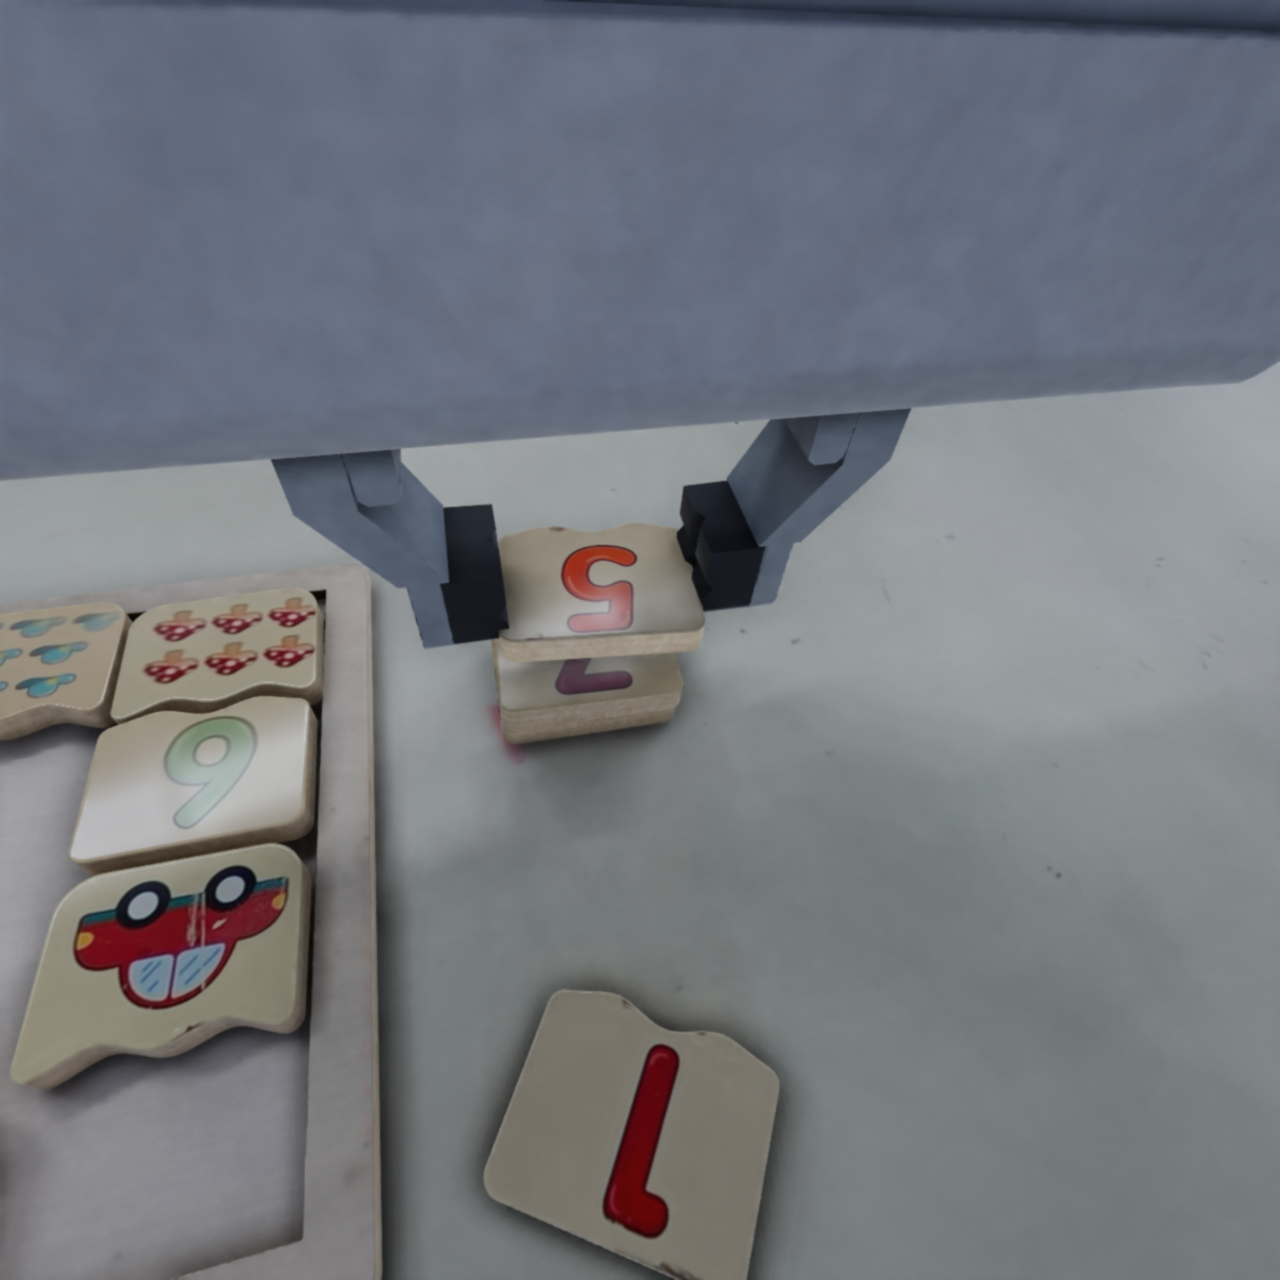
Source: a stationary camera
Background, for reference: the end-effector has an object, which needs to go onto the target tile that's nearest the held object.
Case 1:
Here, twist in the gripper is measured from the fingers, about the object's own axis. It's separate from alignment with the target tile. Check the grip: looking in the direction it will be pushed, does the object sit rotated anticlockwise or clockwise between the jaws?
It sits rotated clockwise between the jaws.
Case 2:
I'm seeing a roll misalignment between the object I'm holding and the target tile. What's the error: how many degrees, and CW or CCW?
4° CW
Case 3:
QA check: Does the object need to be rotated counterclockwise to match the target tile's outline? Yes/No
Yes
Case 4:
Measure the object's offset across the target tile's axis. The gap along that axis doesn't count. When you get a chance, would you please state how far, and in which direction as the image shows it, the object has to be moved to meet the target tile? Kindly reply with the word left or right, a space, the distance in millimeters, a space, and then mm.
left 2.4 mm
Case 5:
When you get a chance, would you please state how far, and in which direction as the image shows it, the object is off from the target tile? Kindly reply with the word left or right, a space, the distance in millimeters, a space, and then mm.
right 2.4 mm
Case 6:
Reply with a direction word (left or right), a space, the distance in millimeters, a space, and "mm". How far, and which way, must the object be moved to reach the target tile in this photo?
left 2.4 mm
